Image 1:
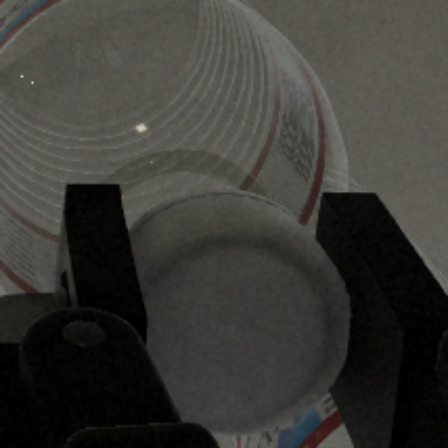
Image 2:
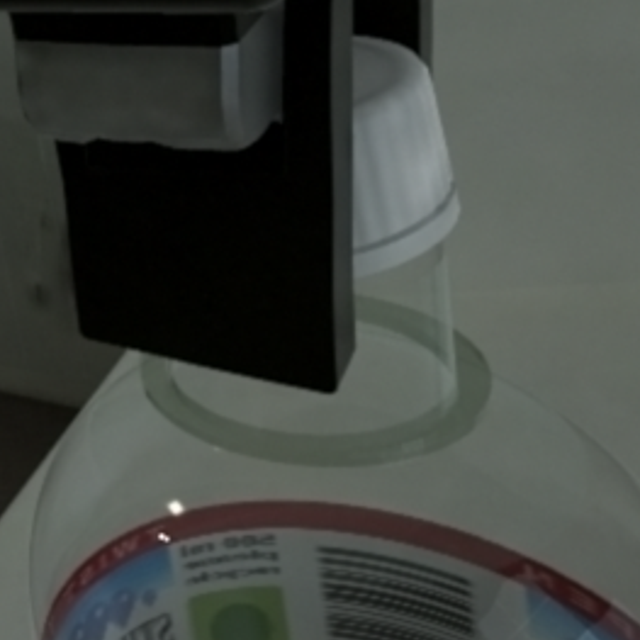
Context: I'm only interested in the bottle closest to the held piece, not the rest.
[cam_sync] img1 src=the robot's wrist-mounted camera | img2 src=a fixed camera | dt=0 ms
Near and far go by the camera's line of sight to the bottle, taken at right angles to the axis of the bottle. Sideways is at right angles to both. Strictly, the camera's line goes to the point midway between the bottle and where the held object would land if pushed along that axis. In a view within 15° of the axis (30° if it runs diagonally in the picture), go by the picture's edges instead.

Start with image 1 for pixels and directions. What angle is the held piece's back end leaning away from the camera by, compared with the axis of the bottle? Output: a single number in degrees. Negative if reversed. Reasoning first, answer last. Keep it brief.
If it were straight, the held piece would be seen about 26° from end-on
It's seen about 21° from end-on
Its back end leans 26 - 21 = 5° nearer to the camera, so its leading end points further from the camera
Answer: -5
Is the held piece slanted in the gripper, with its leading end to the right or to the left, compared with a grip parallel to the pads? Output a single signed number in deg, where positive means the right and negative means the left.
0
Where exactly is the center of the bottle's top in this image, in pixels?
[178, 253]
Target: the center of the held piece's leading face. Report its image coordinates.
[214, 292]
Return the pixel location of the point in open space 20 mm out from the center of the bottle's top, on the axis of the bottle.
[202, 313]
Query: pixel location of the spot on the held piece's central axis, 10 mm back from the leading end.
[229, 320]
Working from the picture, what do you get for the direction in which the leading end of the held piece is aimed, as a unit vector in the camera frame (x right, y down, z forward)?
[0.01, -0.20, 0.98]
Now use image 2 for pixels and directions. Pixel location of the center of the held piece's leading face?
[281, 217]
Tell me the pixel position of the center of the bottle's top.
[301, 361]
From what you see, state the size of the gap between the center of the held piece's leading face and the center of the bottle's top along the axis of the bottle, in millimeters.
15.3 mm
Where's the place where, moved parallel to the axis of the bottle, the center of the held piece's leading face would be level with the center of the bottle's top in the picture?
[298, 348]
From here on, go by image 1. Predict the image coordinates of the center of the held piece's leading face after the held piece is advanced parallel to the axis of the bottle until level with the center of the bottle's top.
[195, 248]
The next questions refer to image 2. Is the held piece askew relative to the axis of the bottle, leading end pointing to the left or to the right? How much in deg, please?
right, 5 degrees
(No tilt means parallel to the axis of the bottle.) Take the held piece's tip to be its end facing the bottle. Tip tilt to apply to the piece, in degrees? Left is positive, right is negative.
+5°
